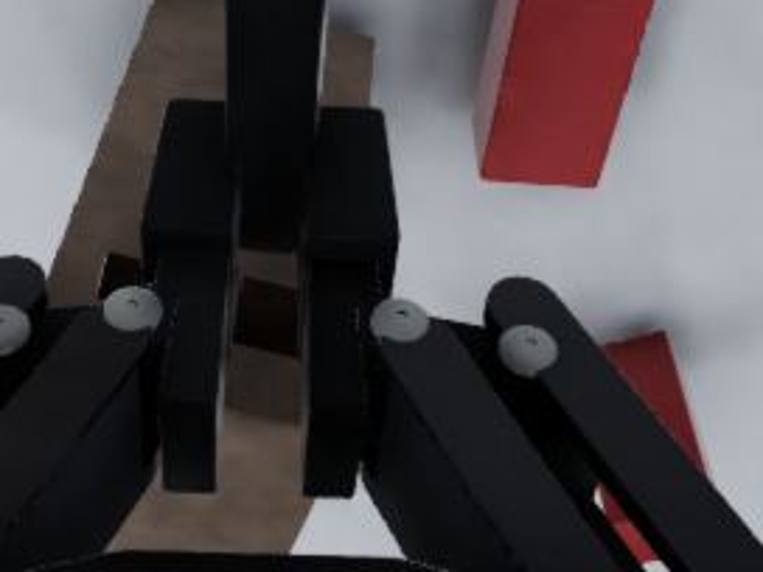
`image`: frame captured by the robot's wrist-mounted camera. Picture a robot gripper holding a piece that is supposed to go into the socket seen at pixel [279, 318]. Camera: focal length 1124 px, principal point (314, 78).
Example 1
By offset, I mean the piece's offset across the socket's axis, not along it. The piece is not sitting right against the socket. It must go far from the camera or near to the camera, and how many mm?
Far from the camera, by 6.6 mm.
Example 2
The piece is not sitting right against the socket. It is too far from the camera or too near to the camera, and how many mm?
Too near to the camera, by 6.6 mm.
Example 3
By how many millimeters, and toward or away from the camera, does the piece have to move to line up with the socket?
6.6 mm away from the camera.
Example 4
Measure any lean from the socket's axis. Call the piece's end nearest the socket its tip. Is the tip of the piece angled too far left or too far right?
Too far right
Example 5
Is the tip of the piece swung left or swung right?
It's swung right.
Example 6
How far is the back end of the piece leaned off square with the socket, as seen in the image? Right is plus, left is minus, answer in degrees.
-9.5°
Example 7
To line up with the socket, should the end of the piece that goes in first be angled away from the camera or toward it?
toward
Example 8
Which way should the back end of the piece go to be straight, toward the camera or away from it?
Away from the camera, by 10.8°.
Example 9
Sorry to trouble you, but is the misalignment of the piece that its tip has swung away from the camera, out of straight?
Yes
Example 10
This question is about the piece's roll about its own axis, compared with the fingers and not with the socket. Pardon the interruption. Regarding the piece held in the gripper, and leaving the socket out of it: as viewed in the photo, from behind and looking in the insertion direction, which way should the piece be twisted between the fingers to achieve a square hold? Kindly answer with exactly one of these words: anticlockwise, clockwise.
anticlockwise
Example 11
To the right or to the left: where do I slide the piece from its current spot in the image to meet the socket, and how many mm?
To the right, 4.3 mm
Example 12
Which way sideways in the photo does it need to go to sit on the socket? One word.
right
